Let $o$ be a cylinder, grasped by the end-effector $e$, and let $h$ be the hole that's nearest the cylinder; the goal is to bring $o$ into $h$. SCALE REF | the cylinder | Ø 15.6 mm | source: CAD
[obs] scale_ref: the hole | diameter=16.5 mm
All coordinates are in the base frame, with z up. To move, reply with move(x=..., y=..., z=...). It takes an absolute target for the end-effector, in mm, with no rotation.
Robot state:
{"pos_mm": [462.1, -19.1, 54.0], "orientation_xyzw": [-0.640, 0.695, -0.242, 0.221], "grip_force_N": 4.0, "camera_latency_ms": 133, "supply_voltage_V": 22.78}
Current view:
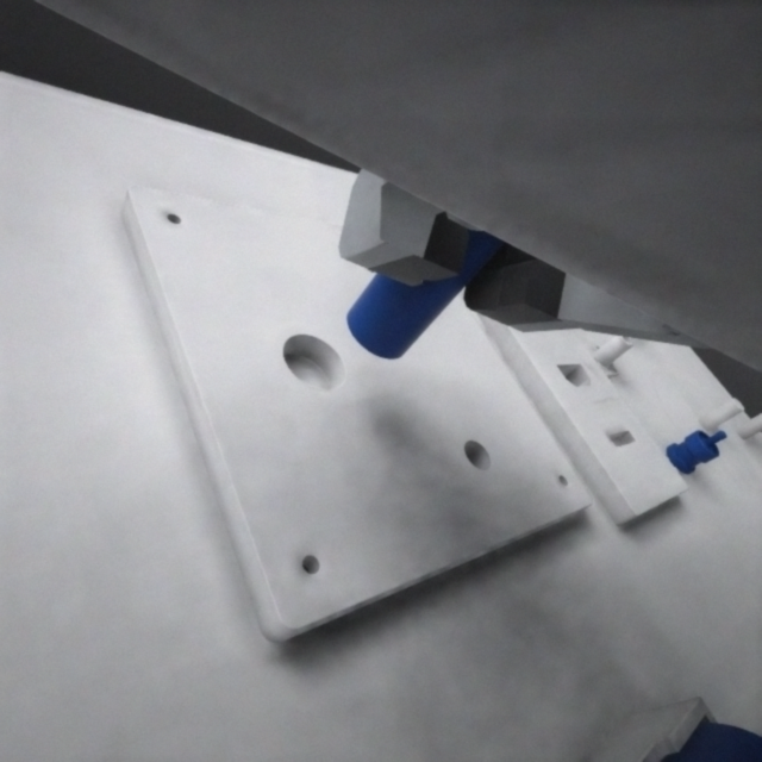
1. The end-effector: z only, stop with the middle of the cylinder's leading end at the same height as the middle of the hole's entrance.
move(x=462.1, y=-19.1, z=37.1)
